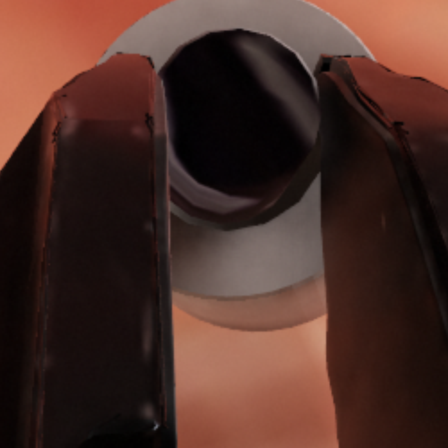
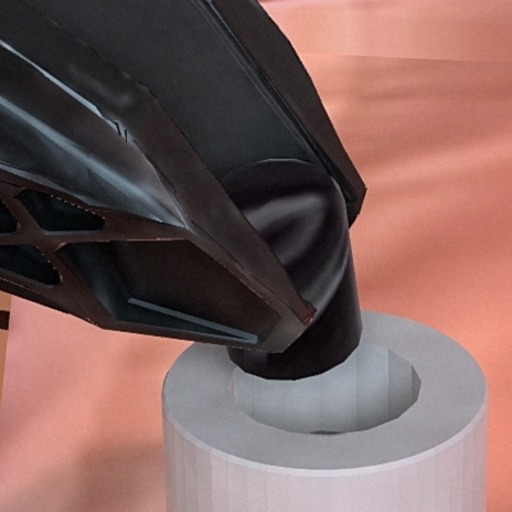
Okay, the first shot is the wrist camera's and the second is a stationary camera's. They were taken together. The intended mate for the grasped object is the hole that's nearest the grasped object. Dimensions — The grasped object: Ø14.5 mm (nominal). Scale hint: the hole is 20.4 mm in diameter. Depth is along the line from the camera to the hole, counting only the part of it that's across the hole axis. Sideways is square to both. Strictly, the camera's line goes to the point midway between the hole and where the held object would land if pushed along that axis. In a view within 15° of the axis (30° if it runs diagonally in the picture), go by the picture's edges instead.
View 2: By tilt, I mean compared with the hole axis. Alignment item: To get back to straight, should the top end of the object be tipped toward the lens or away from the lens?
The top end should be tipped 10° away from the lens.
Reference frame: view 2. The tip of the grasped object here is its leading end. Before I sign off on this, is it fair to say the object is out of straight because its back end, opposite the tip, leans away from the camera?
No
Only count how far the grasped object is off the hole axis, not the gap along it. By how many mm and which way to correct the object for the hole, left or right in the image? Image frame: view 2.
3.2 mm right
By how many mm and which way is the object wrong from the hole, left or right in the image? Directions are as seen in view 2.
3.2 mm left
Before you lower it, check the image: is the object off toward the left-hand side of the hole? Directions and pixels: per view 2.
Yes
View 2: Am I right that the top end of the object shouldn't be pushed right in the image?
No
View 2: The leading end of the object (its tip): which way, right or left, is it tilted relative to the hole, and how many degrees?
Right, 6°
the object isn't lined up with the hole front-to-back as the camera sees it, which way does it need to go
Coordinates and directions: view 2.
forward, toward the camera
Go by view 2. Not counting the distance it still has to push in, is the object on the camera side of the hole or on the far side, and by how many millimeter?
On the far side, 1.0 mm.
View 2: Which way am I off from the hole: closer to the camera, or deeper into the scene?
Deeper into the scene.
